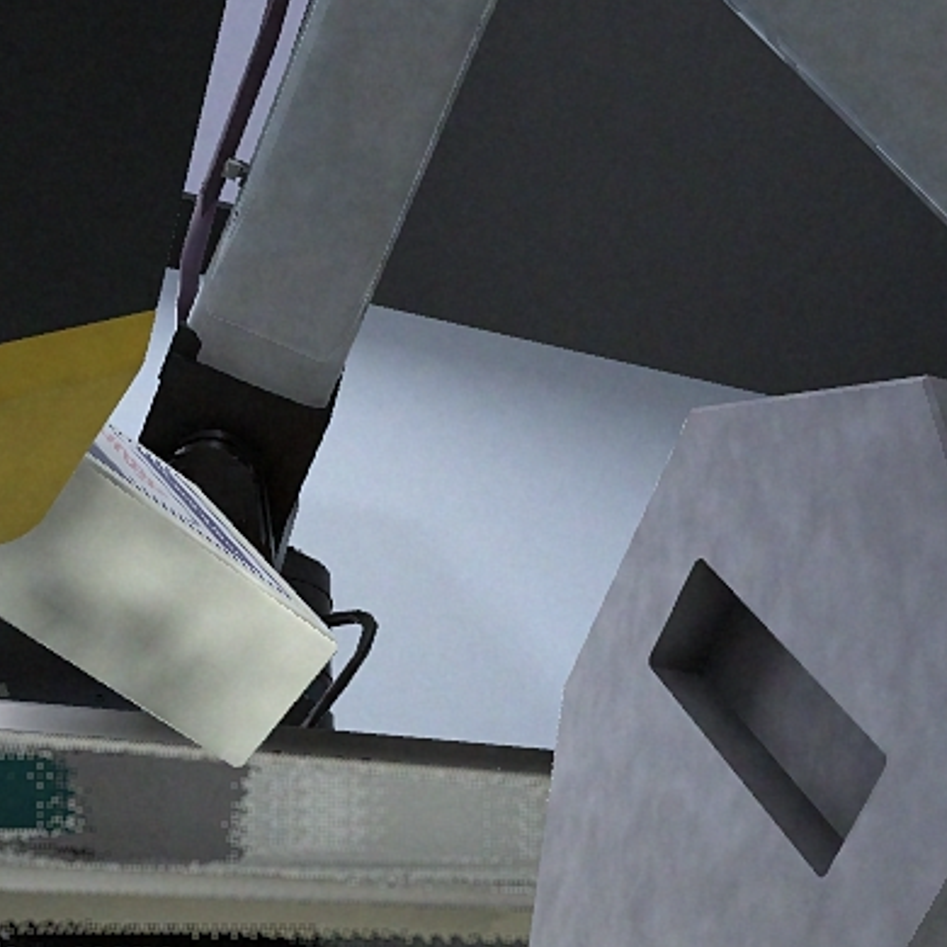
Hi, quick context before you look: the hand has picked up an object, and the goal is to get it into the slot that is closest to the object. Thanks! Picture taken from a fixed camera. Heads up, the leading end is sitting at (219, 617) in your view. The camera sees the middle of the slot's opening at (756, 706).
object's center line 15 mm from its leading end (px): (131, 556)
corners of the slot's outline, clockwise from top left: (698, 554), (889, 758), (822, 881), (646, 663)
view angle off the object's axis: 60.9°

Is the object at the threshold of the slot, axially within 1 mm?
no
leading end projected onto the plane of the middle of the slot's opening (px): (756, 705)

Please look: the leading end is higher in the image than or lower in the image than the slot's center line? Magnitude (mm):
higher, 0.2 mm

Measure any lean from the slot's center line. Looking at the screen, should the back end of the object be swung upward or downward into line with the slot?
downward

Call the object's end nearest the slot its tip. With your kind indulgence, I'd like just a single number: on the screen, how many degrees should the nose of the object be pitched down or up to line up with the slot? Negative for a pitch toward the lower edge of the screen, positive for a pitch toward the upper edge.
+22.2°

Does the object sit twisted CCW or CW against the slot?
It sits twisted 8.8° CCW.

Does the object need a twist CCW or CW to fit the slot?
It needs an 8.8° twist CW.

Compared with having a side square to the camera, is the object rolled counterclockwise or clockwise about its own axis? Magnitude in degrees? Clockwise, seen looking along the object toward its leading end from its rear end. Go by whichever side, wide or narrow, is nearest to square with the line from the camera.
clockwise, 8.0°

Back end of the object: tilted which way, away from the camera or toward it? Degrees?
Toward the camera, 10.6°

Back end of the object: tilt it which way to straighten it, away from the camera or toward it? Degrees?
Away from the camera, 10.6°
